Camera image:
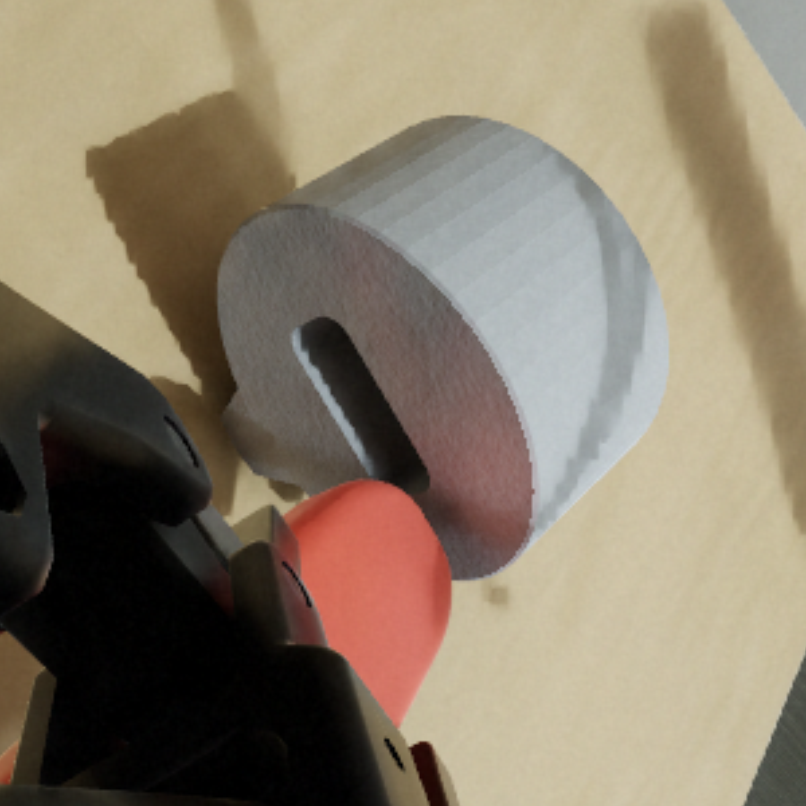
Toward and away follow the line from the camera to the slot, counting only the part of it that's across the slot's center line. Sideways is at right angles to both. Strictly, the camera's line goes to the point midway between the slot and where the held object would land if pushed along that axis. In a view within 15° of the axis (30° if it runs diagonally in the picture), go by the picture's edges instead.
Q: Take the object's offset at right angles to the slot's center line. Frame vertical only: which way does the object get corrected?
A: Toward the top
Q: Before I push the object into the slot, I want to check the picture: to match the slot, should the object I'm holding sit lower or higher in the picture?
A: higher
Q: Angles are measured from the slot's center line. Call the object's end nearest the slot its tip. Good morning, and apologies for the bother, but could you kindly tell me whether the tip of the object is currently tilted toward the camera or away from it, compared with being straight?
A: Away
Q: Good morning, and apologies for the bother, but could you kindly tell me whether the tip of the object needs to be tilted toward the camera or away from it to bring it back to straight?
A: Toward
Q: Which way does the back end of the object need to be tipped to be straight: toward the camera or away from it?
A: The back end needs to be tipped away from the camera.
